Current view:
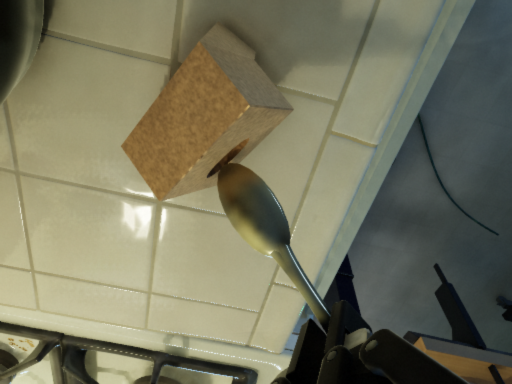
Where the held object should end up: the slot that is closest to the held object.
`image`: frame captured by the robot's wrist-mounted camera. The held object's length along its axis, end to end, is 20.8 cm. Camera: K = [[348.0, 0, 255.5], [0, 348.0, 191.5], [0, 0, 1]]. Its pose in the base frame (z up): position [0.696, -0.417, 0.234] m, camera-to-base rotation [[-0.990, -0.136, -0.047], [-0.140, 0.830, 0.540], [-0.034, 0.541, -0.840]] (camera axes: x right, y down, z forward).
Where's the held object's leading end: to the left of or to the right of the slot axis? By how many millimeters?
left, 4.7 mm

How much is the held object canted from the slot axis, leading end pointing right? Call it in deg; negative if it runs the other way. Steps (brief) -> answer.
Leading end at (222, 166)
50 mm back along its center line: (272, 240)
If it were straight, that would be at (276, 238)
The difference has a component of 4.0 px left
At about 1.88 px/mm, that's 4.0 / 1.88 = 2.1 mm
Its back end leans asin(2.1 / 50) = 2° that way, so its leading end points right
Final answer: 2

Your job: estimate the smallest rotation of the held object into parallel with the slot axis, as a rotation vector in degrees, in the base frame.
[-3, -5, 0]

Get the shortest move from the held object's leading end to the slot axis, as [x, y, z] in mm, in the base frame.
[-2.6, -6.4, 2.6]

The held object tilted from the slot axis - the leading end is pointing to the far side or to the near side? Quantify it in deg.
far side, 5°

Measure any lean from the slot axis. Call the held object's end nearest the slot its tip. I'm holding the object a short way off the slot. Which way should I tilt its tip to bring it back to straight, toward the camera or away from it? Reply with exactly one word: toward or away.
toward

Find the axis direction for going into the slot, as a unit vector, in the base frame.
[0.69, -0.49, -0.53]

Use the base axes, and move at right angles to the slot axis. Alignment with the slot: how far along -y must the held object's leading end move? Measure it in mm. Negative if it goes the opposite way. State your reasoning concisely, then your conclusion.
Move right ≈ 4.7 mm, along [-0.71, -0.60, -0.37]
Move to the far side ≈ -5.7 mm, along [-0.14, 0.63, -0.76]
y: 4.7 × -0.6 + -5.7 × 0.63 = -6.4 mm
Final answer: 6.4

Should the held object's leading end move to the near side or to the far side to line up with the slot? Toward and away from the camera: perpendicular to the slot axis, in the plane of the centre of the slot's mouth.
near side
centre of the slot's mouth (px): (227, 158)
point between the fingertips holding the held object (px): (336, 326)
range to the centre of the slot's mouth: 19.1 cm
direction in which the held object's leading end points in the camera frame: [-0.55, -0.80, 0.24]

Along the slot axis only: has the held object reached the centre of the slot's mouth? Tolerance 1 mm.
yes
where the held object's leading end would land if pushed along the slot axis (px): (222, 166)
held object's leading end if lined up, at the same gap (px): (227, 158)
